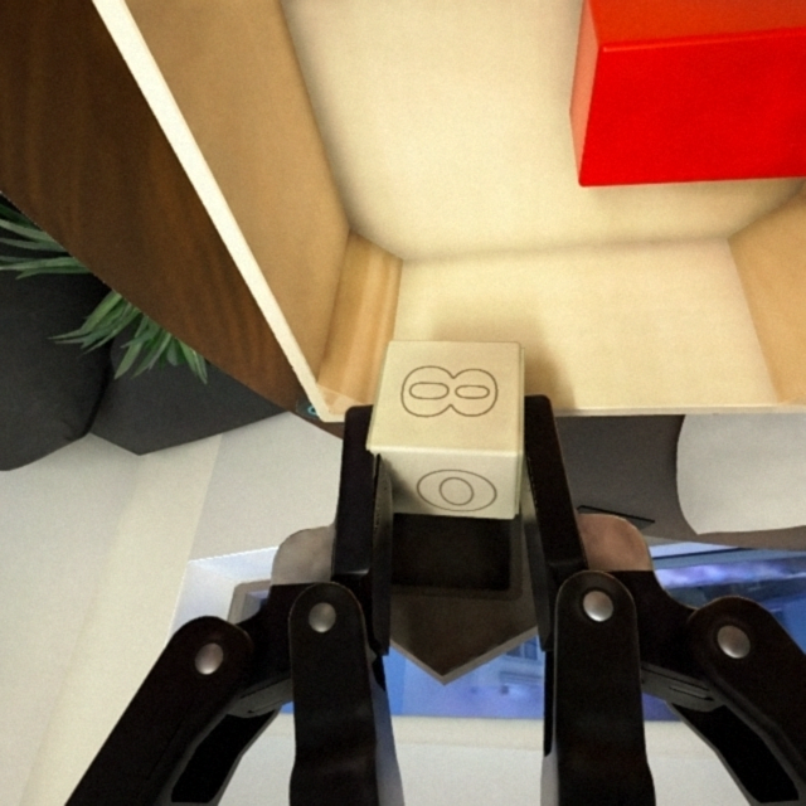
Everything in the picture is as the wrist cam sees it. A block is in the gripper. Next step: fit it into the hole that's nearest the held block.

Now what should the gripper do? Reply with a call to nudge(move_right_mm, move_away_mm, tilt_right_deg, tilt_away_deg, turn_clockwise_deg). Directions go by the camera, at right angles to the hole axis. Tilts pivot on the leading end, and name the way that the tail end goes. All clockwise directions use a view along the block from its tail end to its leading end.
nudge(-2.8, -7.7, 1, -3, -2)
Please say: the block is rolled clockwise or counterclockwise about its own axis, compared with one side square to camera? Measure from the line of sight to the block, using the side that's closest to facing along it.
clockwise
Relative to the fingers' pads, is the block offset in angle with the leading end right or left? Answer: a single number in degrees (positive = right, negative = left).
-0.4
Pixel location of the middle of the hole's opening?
(448, 528)
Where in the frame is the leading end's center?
(456, 463)
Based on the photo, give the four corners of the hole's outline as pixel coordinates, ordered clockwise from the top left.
(391, 472), (511, 476), (513, 591), (380, 583)
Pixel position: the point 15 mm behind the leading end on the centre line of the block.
(453, 430)
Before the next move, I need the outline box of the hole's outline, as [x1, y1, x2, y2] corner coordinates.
[380, 472, 513, 591]
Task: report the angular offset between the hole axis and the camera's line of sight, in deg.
20.8
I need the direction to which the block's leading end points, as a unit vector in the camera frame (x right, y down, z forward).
[0.11, 0.58, 0.81]
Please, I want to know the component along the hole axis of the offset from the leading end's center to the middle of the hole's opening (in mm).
23.1
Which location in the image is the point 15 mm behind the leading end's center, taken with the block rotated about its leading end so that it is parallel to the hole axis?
(455, 432)
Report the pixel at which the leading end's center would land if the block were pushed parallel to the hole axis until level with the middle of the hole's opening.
(457, 501)
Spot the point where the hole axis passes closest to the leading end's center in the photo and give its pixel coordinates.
(445, 492)
